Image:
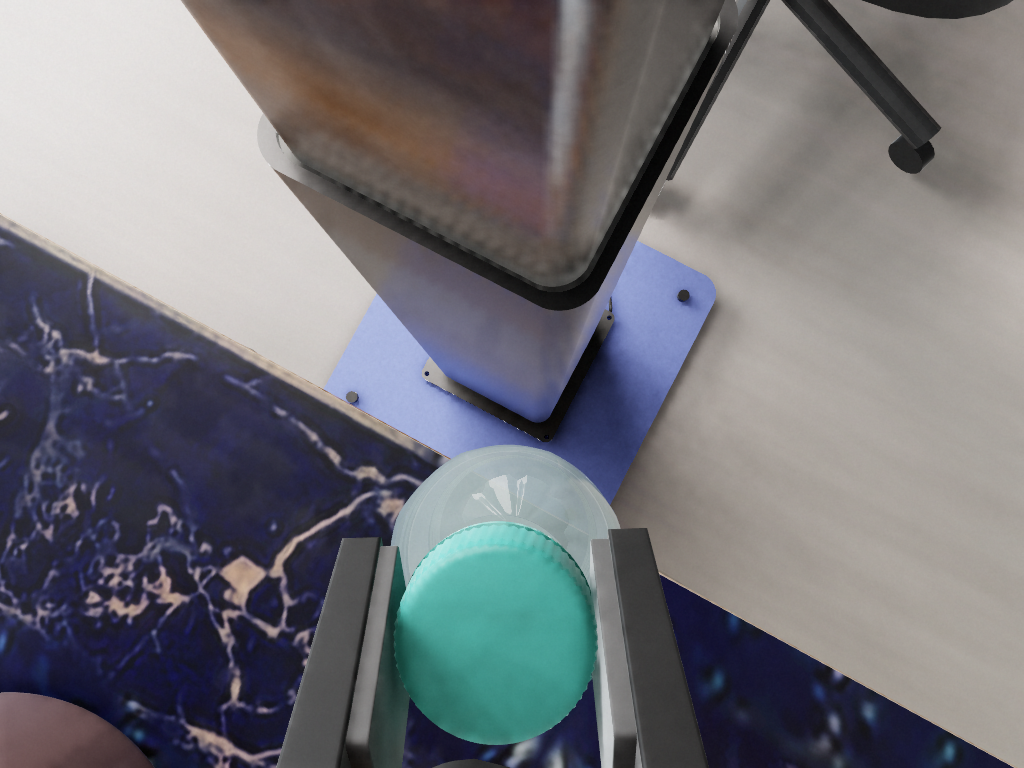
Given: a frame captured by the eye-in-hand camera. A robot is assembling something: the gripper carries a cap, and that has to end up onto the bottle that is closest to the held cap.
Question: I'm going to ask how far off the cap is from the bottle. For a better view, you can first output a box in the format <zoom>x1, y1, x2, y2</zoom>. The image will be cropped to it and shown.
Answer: <zoom>330, 430, 660, 760</zoom>
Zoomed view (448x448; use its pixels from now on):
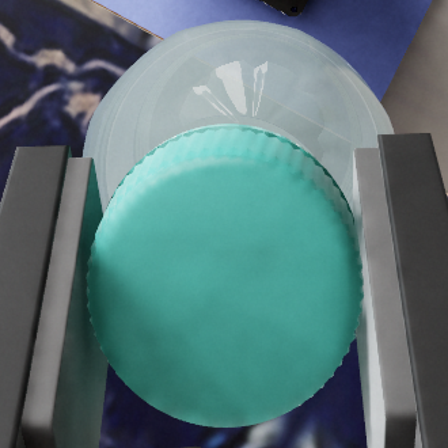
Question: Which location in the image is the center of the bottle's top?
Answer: [229, 226]
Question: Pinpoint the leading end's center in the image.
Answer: [229, 251]
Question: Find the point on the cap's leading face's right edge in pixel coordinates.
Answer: [357, 252]
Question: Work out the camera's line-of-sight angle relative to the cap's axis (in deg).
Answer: 15°
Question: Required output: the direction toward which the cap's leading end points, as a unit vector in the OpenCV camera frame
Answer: [0.02, 0.02, 1.00]
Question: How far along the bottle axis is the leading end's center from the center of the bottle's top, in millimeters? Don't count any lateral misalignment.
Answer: Unclear when looking along the axis: about 3 to 21 mm. A side view would help.
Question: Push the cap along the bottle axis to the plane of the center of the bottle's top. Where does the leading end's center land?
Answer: [233, 230]
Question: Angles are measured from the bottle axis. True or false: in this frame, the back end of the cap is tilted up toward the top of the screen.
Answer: False
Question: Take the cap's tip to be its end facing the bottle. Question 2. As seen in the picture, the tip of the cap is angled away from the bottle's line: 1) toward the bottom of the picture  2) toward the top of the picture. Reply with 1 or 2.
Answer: 2
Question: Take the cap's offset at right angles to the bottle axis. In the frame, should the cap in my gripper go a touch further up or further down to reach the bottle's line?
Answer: up
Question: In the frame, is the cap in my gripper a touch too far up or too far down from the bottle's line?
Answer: down
